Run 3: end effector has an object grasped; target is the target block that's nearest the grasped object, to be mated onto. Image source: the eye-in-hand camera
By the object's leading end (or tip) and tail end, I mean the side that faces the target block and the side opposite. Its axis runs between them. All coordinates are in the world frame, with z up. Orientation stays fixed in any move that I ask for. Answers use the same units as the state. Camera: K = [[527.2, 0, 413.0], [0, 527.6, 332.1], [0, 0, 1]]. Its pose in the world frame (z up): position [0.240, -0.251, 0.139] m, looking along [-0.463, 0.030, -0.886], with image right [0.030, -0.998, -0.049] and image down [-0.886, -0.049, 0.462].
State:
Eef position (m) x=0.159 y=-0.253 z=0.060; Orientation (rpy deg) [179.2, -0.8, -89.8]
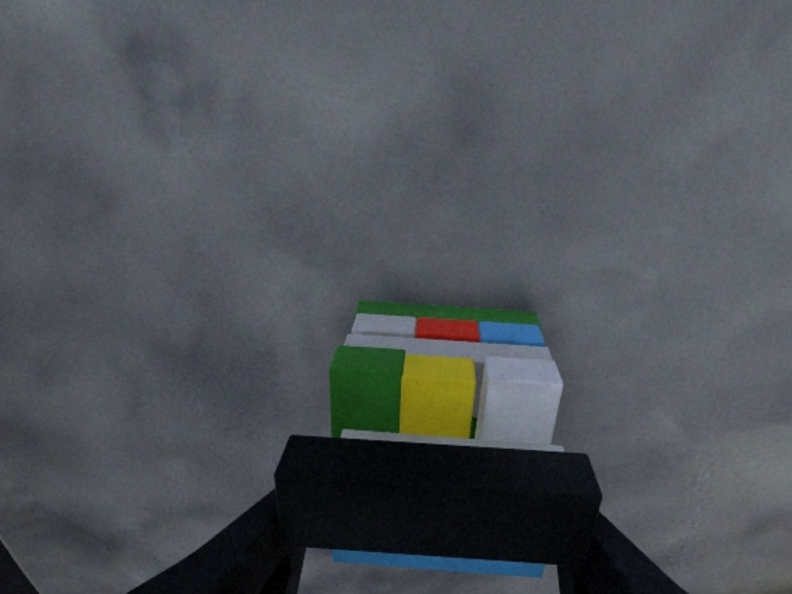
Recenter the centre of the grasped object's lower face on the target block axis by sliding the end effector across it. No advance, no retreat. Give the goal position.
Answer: x=0.156 y=-0.253 z=0.060
